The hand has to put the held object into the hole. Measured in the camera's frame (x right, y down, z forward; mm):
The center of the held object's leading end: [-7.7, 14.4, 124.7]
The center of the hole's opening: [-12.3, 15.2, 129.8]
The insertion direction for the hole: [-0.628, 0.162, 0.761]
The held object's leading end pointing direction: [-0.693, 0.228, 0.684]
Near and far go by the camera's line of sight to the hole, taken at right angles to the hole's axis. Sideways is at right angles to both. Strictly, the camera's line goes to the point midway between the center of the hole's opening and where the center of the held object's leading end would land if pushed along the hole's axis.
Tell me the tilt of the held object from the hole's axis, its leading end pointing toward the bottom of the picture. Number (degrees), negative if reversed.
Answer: 4

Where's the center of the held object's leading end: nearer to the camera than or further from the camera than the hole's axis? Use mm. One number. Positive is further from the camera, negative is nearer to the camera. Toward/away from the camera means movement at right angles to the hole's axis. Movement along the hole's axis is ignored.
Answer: 0.3

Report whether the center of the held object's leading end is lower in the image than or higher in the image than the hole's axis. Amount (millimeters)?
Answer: Lower, 0.4 mm

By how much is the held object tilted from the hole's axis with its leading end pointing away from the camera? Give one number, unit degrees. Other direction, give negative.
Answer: -6
